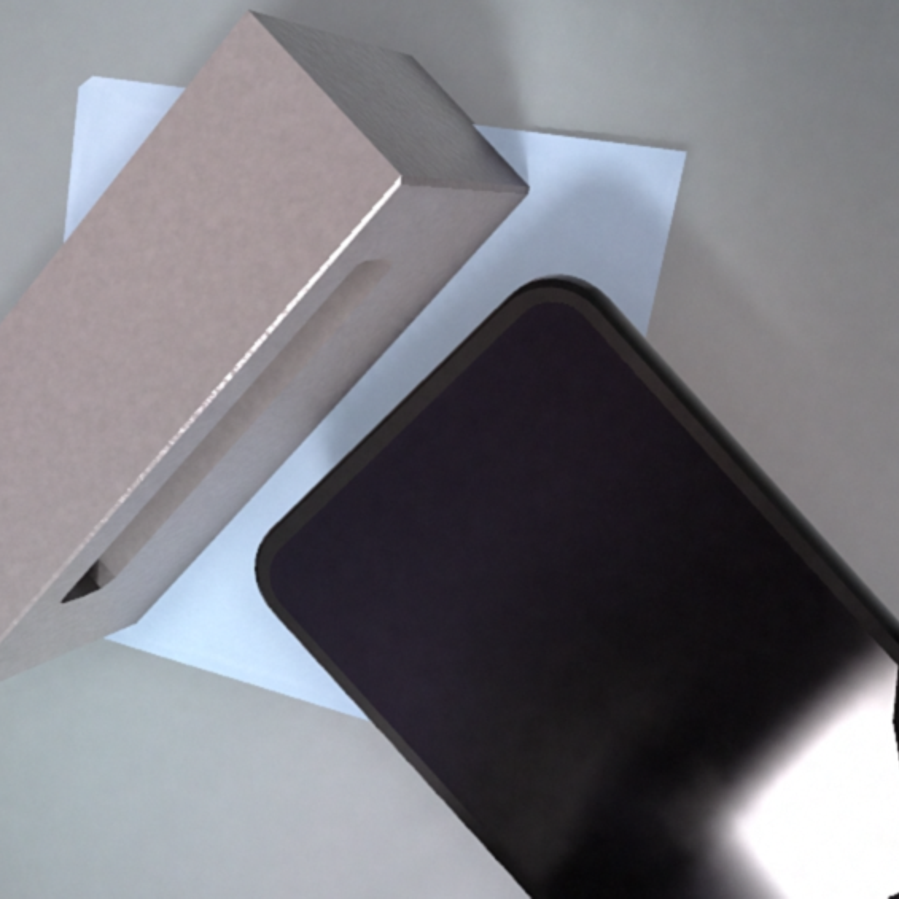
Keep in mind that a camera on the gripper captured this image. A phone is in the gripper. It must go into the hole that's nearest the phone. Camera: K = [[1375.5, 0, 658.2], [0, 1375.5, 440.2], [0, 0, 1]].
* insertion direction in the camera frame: [-0.68, -0.73, 0.08]

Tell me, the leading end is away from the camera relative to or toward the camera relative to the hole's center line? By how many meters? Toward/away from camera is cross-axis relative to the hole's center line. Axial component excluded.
0.0025 m toward

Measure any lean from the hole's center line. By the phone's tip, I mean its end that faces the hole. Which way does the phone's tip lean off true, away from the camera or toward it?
Toward

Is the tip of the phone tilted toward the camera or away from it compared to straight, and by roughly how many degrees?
Toward the camera, 5°

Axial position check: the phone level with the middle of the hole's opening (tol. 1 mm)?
no

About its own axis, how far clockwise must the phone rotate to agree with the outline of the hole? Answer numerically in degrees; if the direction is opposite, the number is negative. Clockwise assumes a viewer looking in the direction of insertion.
-1

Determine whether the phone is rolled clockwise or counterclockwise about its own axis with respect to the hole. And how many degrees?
1 deg clockwise
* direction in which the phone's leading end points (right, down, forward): [-0.67, -0.74, -0.01]
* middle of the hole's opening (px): (223, 437)
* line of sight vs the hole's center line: 74 deg
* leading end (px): (391, 411)
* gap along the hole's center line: 0.0138 m
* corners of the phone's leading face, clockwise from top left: (243, 551), (530, 270), (546, 266), (268, 537)
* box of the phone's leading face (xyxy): [243, 266, 546, 551]
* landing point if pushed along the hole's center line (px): (328, 342)
